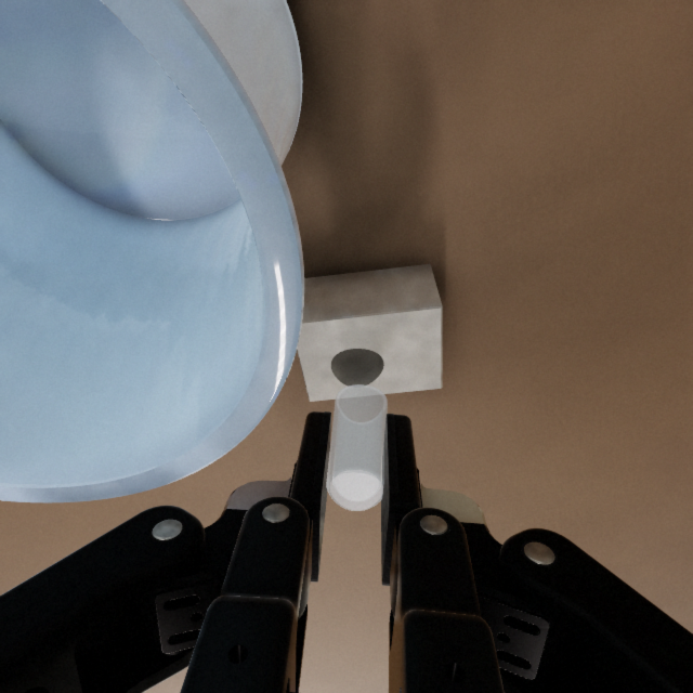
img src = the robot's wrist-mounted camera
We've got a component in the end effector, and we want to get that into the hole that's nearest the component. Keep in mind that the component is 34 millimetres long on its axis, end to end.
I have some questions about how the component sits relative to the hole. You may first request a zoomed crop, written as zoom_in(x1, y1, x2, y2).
zoom_in(240, 320, 470, 550)
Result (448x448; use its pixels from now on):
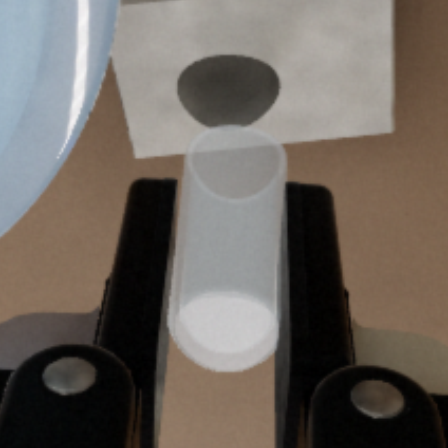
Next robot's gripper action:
Tilt the component's rear end 4.1° to the right and 8.3° further from the camera, pivoting on its leading end. Move the component 0.0005 m to the left. Then guide it straight in.
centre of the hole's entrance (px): (228, 92)
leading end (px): (235, 163)
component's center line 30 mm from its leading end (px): (227, 308)
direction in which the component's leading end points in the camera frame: [0.06, -0.53, 0.85]
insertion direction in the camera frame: [-0.02, -0.64, 0.77]
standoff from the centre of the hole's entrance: 0.0160 m
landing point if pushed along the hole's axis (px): (231, 93)
